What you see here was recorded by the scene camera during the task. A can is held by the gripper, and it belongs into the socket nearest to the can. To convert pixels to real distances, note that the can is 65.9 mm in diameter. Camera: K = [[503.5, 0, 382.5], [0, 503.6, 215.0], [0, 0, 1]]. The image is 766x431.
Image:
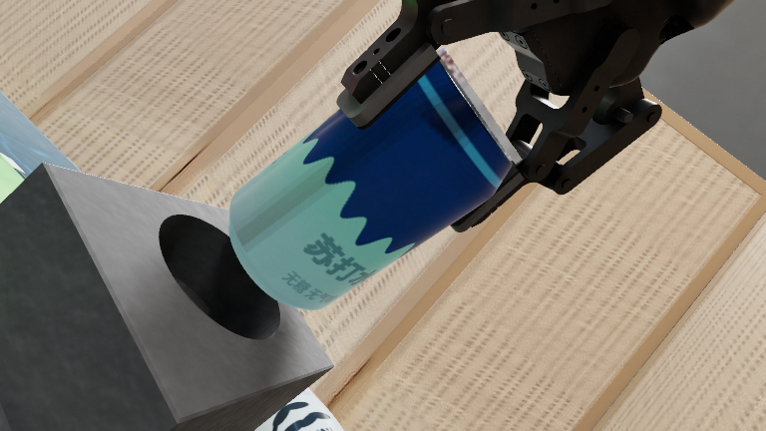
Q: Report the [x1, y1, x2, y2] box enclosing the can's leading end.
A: [226, 206, 312, 308]

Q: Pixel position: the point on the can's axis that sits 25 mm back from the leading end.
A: (313, 226)

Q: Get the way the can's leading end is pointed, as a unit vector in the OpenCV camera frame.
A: [-0.79, 0.55, 0.28]

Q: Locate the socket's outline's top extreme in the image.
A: (170, 215)

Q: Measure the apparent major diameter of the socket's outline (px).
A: 159 px

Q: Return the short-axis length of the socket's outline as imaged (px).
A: 73 px

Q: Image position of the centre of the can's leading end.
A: (272, 255)

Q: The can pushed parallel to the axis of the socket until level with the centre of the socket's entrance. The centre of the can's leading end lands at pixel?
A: (245, 279)

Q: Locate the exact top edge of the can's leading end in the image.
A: (234, 208)

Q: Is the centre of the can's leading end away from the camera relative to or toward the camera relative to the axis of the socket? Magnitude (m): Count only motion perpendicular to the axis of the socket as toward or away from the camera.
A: Away, 0.0116 m

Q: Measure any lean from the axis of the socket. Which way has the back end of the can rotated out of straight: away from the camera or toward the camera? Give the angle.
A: Toward the camera, 8°

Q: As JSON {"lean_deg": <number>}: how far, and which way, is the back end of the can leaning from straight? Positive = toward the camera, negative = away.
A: {"lean_deg": 8}

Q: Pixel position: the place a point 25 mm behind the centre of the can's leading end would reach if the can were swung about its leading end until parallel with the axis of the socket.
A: (312, 221)

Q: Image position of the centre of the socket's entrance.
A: (224, 274)

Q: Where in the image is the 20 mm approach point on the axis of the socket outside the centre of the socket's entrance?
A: (257, 246)

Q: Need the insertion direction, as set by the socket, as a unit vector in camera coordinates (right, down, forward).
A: [-0.76, 0.64, 0.15]

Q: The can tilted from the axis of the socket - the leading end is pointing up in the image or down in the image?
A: Up

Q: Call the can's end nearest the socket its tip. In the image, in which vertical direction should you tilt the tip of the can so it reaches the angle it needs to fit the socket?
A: Down

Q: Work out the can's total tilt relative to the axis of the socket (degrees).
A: 9°

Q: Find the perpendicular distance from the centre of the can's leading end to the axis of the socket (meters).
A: 0.0140 m
